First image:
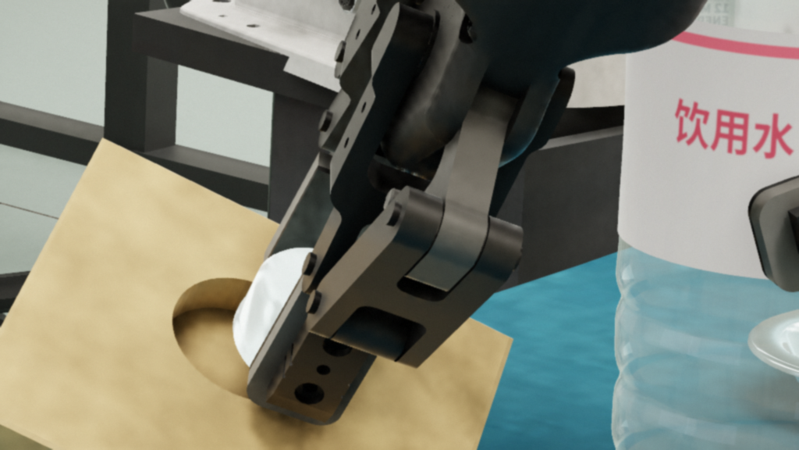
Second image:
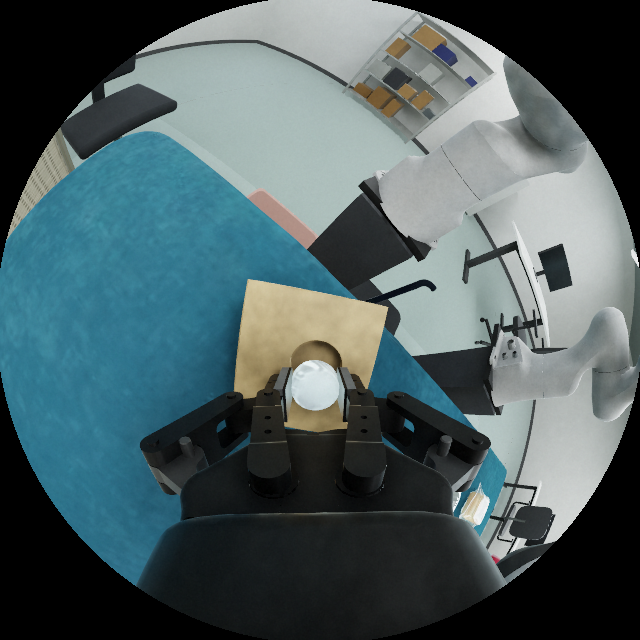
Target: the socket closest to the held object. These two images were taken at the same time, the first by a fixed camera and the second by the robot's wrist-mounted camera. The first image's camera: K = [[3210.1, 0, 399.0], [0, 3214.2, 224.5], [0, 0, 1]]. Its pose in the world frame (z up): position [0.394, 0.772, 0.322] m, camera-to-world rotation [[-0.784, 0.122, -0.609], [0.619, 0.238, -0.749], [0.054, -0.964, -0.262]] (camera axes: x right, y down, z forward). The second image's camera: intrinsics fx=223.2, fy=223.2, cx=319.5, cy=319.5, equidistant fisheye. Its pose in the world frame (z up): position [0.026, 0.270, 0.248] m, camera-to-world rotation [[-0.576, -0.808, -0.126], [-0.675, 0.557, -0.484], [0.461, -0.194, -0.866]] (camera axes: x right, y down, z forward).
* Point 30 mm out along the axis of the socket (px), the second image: (316, 382)
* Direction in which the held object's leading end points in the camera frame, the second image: [-0.02, -0.14, 0.99]
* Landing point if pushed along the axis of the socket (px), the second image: (314, 379)
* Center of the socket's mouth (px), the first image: (250, 339)
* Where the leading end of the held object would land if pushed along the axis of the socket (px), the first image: (292, 355)
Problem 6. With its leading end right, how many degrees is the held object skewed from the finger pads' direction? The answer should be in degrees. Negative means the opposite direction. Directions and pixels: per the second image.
0.7
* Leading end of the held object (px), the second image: (314, 380)
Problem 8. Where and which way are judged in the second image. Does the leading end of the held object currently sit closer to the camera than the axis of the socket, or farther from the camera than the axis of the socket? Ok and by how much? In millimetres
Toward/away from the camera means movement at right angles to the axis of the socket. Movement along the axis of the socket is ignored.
Farther, 10.4 mm
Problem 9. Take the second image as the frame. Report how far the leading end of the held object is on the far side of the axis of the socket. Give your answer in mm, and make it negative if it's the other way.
10.4
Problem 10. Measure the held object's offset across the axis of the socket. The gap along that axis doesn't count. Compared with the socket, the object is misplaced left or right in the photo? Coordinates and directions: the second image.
Left
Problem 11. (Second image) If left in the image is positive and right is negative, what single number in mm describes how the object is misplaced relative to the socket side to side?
+0.9 mm
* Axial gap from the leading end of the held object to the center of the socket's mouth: 3.2 mm
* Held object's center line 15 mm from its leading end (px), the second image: (314, 390)
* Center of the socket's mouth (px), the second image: (315, 365)
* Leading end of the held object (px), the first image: (297, 346)
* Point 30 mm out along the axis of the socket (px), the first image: (298, 249)
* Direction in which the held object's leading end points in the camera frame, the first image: [-0.38, 0.68, 0.63]
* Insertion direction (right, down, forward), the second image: [-0.02, -0.14, 0.99]
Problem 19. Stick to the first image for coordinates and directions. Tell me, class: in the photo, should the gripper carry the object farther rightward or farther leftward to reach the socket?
It should carry it farther leftward.
